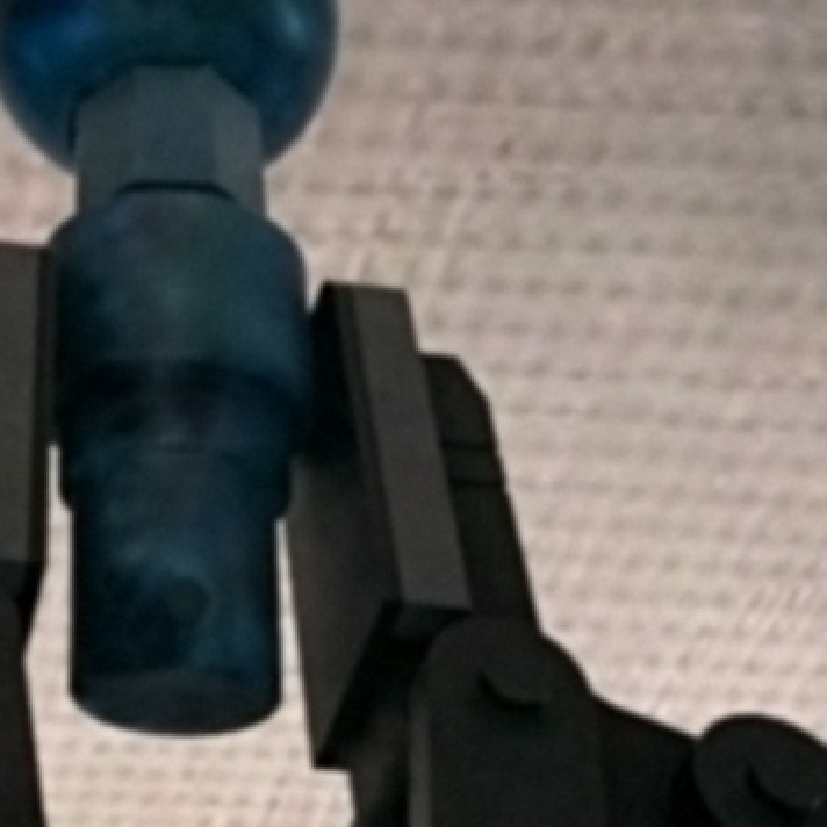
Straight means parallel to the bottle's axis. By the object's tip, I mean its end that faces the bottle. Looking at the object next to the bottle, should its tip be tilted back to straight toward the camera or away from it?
Its tip should be tilted back away from the camera.
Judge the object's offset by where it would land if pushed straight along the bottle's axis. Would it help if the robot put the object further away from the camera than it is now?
Yes
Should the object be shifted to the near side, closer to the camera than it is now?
No
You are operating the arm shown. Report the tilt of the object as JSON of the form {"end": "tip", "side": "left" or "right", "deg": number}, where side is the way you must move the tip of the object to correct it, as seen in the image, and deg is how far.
{"end": "tip", "side": "left", "deg": 3}
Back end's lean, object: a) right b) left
b
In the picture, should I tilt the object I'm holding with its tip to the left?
Yes
